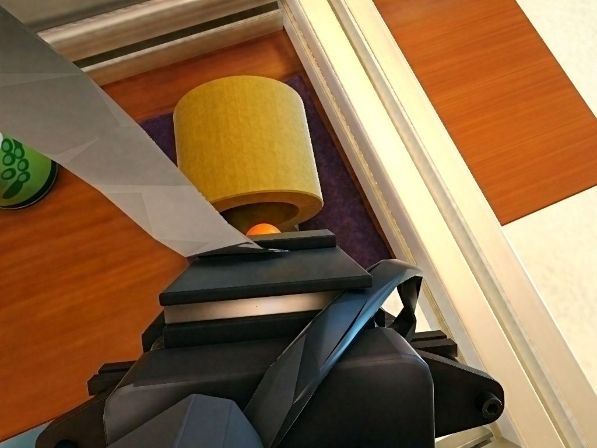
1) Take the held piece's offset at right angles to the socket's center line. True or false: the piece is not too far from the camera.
True
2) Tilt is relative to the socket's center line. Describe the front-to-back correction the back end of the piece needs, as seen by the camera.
Leaning toward the camera
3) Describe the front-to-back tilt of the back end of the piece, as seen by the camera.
Leaning away from the camera
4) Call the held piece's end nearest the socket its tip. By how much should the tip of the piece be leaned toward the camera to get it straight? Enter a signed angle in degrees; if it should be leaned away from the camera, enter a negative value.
-18°
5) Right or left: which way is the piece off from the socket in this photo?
It's off to the right.
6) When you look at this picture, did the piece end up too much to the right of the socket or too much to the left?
right
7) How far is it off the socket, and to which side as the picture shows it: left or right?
1.8 mm to the right
